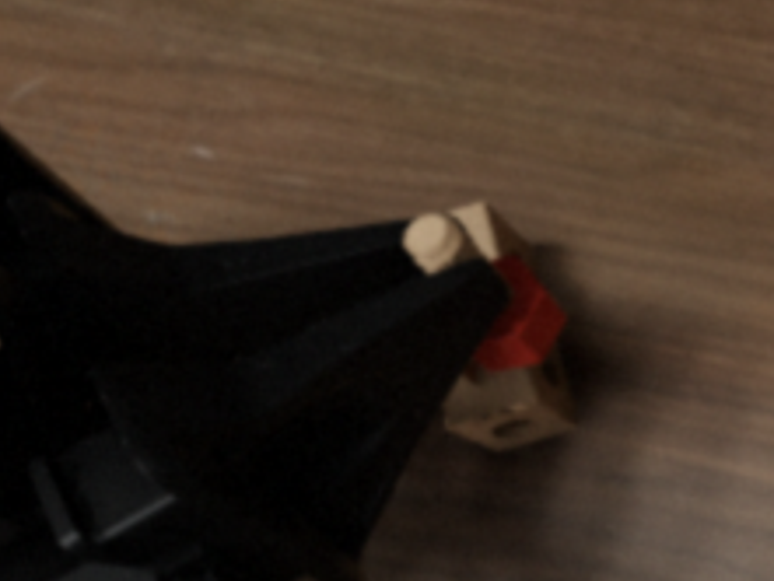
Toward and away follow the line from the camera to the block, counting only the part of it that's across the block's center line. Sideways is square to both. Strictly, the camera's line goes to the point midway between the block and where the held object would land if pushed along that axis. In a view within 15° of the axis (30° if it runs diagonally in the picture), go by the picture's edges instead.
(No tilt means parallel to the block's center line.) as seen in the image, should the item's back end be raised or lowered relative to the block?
it should be lowered.
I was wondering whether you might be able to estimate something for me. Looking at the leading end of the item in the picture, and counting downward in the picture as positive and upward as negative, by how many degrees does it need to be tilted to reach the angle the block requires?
-9°
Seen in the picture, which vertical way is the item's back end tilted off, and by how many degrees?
Up, 9°
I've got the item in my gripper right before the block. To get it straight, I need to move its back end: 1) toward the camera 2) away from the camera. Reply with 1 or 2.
1
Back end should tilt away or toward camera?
toward
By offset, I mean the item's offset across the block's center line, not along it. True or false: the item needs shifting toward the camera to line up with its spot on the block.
False
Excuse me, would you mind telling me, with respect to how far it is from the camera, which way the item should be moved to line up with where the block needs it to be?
Farther from the camera
